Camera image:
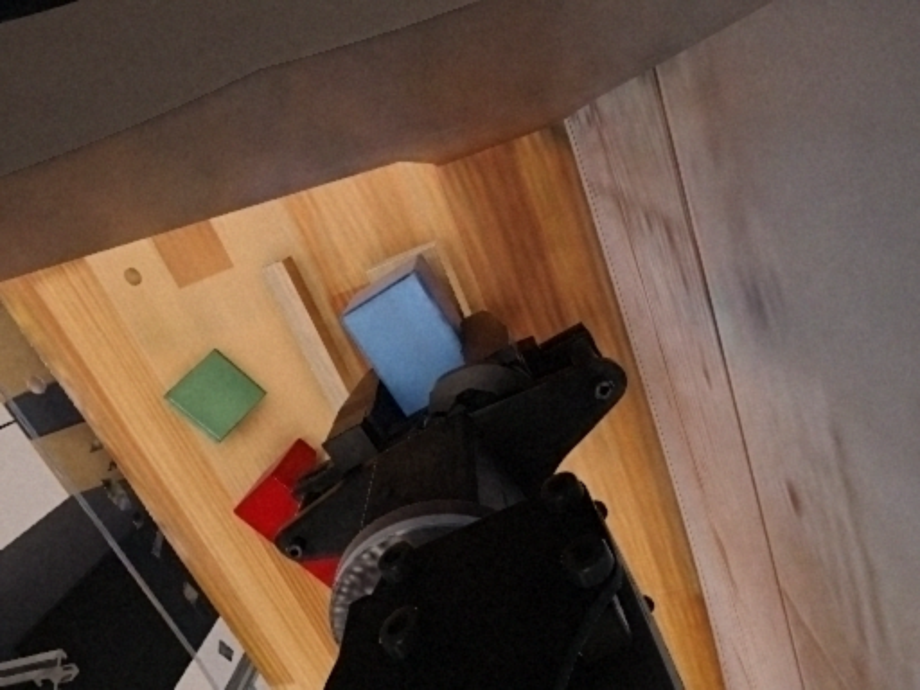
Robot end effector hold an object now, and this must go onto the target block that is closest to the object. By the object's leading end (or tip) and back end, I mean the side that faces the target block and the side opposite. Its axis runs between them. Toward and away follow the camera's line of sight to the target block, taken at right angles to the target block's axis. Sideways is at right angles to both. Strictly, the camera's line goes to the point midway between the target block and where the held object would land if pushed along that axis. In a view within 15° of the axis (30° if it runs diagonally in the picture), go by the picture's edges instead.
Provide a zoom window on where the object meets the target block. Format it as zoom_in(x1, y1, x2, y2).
zoom_in(290, 170, 610, 490)
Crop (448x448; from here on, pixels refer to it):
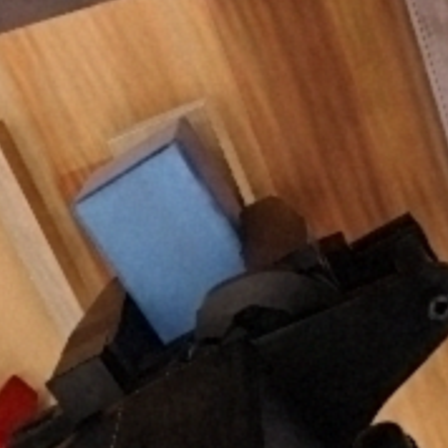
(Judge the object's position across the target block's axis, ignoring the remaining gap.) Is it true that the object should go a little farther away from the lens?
No
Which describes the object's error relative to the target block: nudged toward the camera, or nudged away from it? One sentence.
It's nudged away from the camera.
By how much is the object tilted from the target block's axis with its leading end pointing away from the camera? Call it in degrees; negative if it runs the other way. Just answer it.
+5
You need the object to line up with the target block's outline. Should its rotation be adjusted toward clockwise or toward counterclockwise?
It should be adjusted toward clockwise.
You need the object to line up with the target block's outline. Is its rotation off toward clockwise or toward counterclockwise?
It's off toward counterclockwise.
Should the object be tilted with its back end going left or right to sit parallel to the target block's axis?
Left
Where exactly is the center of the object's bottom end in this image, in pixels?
(197, 237)
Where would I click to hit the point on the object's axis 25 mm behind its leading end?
(190, 269)
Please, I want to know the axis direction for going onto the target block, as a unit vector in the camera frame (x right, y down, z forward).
[0.09, -0.35, 0.93]
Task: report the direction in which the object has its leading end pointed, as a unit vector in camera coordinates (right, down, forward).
[0.01, -0.30, 0.95]
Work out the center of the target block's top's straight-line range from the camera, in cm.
19.6 cm
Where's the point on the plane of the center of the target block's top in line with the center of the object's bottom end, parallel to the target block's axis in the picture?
(199, 233)
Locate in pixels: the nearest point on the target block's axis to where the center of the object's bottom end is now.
(197, 228)
